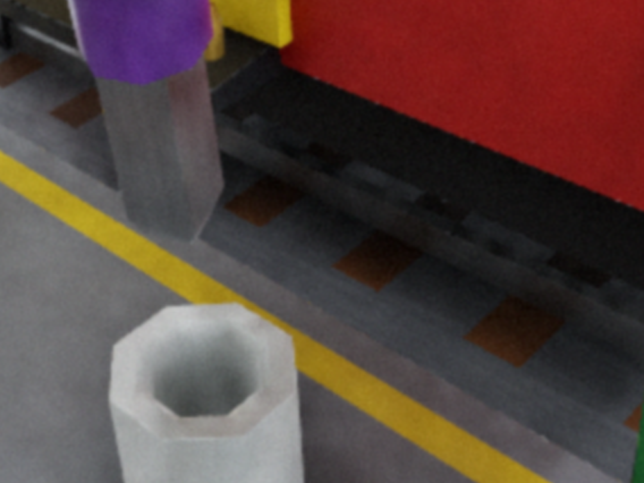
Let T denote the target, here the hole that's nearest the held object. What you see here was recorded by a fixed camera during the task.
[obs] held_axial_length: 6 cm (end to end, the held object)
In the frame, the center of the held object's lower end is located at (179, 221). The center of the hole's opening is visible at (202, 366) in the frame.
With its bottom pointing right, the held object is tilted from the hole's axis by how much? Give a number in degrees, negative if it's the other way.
2
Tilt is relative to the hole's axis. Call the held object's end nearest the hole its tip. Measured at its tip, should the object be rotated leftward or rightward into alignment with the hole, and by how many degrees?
Leftward, 2°
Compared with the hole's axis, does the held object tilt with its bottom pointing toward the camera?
No
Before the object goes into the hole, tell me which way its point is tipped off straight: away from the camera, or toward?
Away
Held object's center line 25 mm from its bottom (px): (144, 35)
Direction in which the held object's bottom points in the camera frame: [0.17, 0.77, 0.62]
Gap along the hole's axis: 24.0 mm
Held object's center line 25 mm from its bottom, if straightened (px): (153, 18)
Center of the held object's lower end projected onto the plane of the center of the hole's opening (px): (199, 380)
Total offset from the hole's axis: 2.2 mm
